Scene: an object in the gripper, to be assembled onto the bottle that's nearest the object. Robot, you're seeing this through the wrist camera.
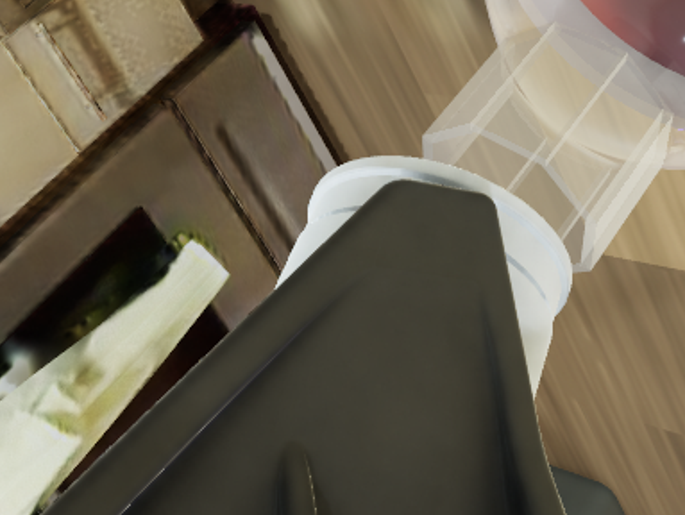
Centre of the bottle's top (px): [504, 203]
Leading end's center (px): [439, 243]
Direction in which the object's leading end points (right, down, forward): [0.32, -0.73, 0.61]
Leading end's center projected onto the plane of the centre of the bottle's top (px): [486, 184]

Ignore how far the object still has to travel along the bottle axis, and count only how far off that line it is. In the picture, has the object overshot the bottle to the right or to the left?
It has overshot to the left.

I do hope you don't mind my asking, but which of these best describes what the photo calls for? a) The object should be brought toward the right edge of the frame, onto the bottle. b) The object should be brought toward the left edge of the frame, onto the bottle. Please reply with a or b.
a

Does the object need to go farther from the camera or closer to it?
Farther from the camera, by 0.8 mm.

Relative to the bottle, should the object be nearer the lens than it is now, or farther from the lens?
Farther
